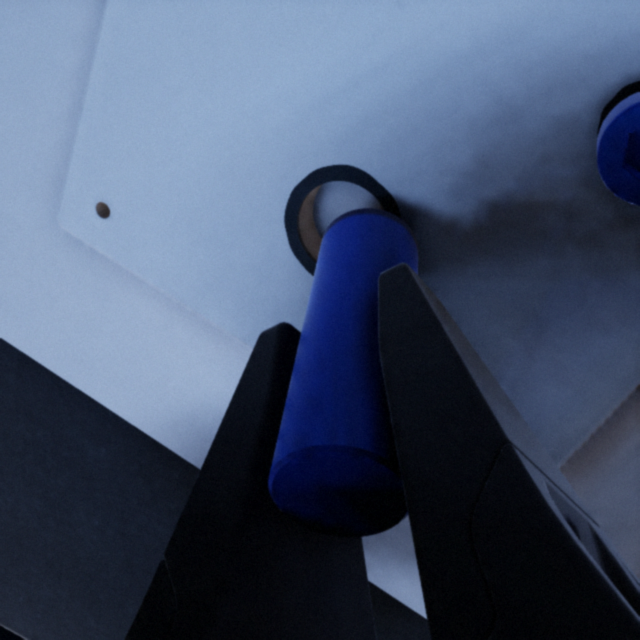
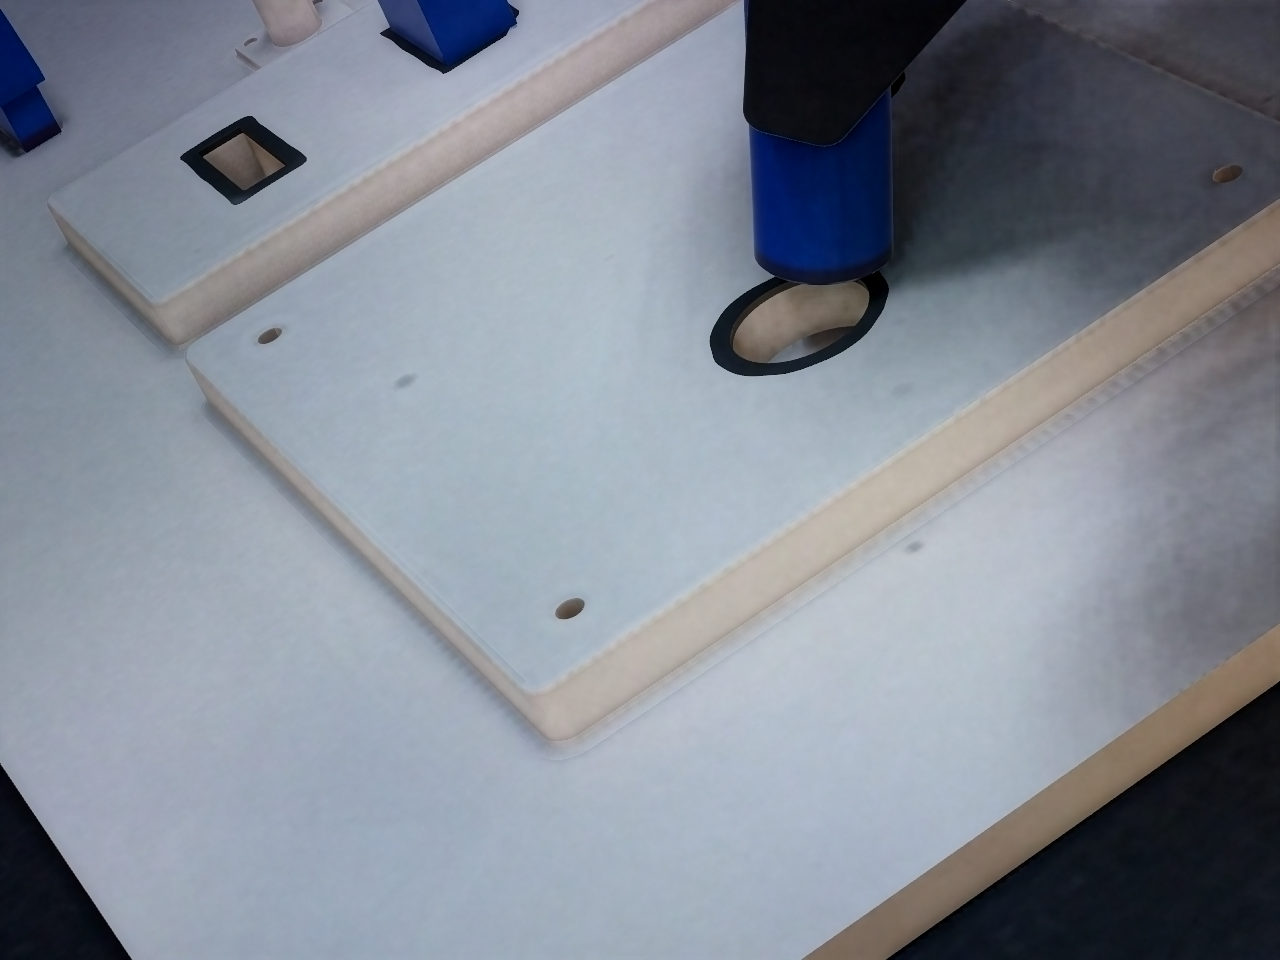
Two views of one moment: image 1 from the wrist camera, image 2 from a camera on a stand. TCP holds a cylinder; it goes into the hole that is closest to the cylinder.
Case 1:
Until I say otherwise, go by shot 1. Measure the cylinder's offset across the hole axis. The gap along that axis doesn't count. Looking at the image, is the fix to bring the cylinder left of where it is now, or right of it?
The fix is to bring it left.
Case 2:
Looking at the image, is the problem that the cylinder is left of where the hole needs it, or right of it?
It's right of it.
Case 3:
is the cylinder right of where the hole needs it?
yes
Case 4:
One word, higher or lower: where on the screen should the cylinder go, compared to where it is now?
higher
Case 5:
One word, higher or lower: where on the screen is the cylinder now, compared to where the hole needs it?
lower
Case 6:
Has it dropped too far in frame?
Yes
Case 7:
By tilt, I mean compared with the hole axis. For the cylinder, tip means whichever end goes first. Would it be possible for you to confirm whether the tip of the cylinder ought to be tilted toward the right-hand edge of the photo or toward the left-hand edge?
It ought to be tilted toward the right-hand edge.
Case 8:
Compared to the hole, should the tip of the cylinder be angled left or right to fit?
Right.
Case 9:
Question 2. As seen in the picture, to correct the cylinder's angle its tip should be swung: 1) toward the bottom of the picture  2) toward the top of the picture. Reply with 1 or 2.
1
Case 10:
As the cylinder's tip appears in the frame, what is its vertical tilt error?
Tip tilted up
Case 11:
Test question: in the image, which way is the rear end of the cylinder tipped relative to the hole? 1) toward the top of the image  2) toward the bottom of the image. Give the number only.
2
